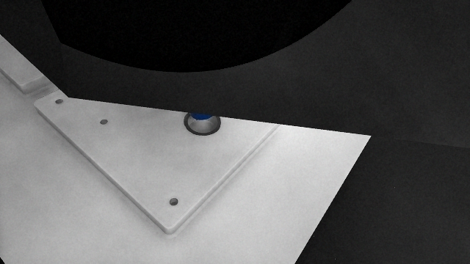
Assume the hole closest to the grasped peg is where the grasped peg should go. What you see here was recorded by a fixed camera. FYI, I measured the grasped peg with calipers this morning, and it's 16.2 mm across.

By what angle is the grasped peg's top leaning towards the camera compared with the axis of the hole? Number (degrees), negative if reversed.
+2
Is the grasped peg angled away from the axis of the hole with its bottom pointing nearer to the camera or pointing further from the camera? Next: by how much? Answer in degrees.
2° further
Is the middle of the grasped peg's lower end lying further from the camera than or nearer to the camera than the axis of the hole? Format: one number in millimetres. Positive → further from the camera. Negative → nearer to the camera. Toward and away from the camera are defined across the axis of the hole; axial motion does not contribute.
+5.3
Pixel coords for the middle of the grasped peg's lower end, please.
(203, 109)
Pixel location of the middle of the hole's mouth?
(202, 121)
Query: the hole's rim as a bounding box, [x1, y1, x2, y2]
[187, 110, 217, 132]
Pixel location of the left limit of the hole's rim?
(187, 120)
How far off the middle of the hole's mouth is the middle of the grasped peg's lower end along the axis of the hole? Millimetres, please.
4.2 mm
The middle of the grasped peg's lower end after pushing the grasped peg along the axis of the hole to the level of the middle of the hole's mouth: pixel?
(203, 114)
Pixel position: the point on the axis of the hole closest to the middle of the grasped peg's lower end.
(203, 116)
